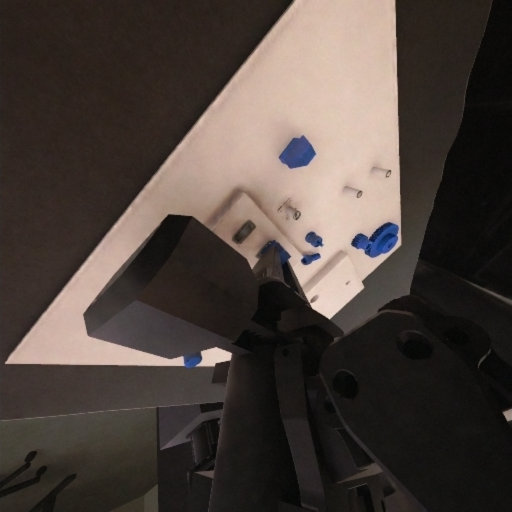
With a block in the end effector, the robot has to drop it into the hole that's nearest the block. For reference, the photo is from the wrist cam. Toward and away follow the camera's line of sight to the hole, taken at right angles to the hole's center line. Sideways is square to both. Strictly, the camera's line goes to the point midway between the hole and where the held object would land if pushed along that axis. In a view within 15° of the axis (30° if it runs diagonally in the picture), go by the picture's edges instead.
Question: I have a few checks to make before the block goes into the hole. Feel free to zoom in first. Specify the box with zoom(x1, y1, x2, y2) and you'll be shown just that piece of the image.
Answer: zoom(220, 170, 320, 270)
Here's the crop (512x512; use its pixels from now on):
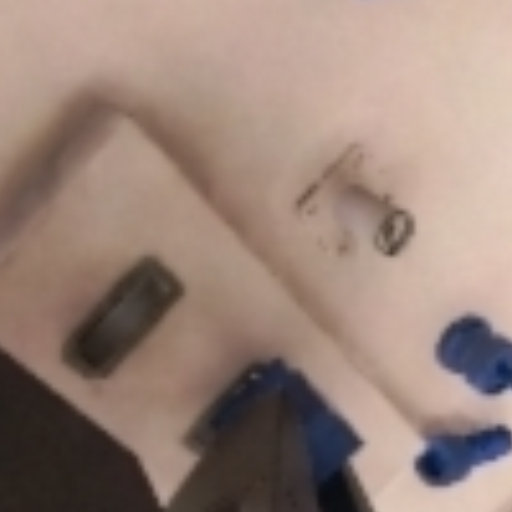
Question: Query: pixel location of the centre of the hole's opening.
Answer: (237, 416)
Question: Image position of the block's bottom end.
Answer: (259, 399)
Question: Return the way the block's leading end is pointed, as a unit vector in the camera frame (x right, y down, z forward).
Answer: [-0.23, -0.49, 0.84]
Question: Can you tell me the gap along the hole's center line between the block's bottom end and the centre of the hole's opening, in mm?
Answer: 2.3
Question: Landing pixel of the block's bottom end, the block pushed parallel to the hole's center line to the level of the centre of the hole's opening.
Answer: (253, 393)
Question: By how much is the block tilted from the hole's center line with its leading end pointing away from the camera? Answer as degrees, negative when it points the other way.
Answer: 13
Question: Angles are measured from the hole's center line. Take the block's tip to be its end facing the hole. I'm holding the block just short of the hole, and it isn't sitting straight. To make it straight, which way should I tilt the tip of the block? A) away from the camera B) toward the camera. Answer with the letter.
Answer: B
